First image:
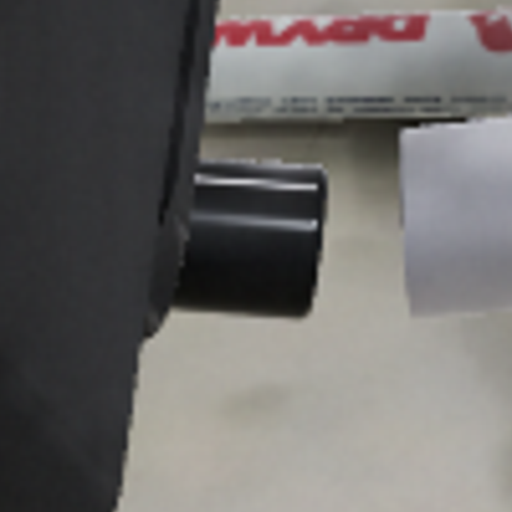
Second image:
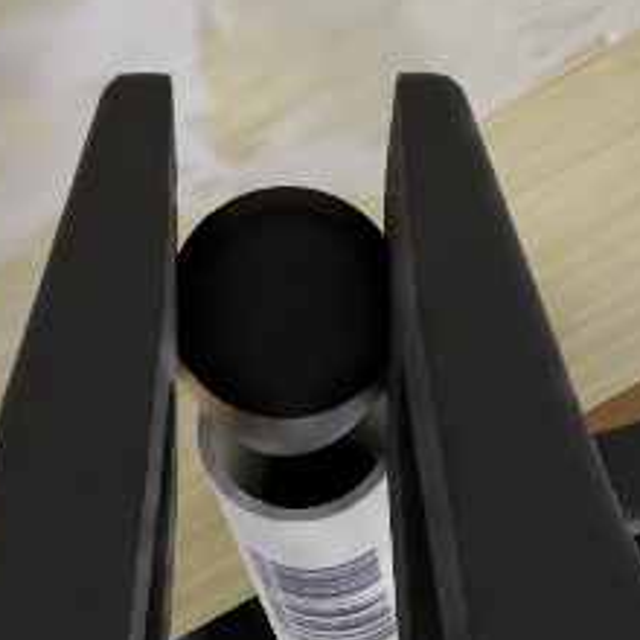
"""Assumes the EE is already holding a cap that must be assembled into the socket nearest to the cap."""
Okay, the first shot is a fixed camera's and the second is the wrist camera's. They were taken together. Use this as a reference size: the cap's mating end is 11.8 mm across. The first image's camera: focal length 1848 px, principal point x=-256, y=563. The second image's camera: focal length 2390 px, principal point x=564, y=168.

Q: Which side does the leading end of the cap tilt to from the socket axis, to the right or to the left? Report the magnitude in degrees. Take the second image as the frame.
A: 2 degrees left
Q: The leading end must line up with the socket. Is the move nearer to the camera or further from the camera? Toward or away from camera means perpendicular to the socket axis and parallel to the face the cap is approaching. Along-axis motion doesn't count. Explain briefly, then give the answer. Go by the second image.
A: The second image: leading end at x=287, y=366, socket at x=300, y=422
The first image: leading end at x=318, y=244, socket at x=407, y=225
Let g be the gap along the axis, d the offset away from the second image's camera, and s the offset to the right in the second image
s ≈ 0.2 mm
In the second image it looks 3.7 mm out along the axis: 0.35 g + 0.94 d = 3.7
In the first image it looks 6.5 mm out along the axis: 1.0 g - 0.04 d - 0.03 s = 6.5
Solving: g = 6.6 mm, d = 1.5 mm
Answer: nearer
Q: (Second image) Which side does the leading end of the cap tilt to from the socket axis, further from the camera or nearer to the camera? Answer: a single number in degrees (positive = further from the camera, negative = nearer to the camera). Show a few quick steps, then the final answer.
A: Leading end at x=287, y=366
20 mm back along its center line: x=286, y=311
If it were straight, that would be at x=251, y=245
The difference has a component of 70.0 px nearer to the camera
At about 15.87 px/mm, that's 70.0 / 15.87 = 4.4 mm
Its rear end leans asin(4.4 / 20) = 13° that way, so its leading end points further from the camera
Answer: 13
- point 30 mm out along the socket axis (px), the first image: x=14, y=263
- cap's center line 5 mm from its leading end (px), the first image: x=251, y=239
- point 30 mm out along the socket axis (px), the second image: x=248, y=245
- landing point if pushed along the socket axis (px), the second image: x=296, y=400
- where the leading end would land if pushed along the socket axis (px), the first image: x=408, y=235
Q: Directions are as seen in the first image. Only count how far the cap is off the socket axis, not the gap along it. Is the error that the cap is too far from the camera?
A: Yes
